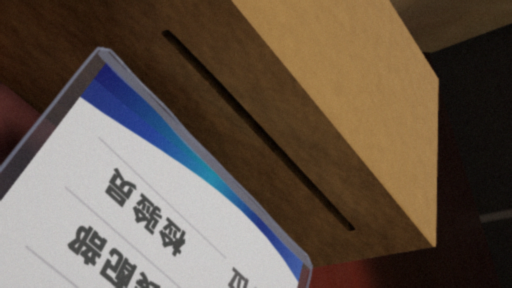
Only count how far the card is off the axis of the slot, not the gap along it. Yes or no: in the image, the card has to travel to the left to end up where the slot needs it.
No
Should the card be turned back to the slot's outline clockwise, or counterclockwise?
clockwise
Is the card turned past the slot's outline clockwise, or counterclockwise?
counterclockwise
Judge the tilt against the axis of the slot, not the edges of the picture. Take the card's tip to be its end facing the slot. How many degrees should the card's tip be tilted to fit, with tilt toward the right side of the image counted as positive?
-4°
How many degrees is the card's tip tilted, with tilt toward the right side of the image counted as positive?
4°
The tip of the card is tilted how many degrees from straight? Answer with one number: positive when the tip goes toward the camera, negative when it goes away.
-8°
